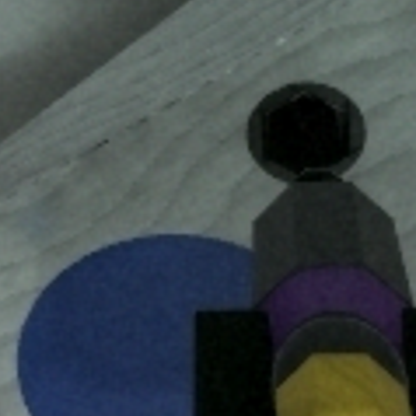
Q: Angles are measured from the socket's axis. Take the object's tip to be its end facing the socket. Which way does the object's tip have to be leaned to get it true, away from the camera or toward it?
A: Toward
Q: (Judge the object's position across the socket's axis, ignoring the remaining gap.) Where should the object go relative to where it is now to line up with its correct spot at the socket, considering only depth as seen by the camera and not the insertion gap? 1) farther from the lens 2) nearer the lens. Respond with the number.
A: 2
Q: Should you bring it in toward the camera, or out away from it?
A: In toward the camera
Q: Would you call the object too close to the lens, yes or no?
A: No
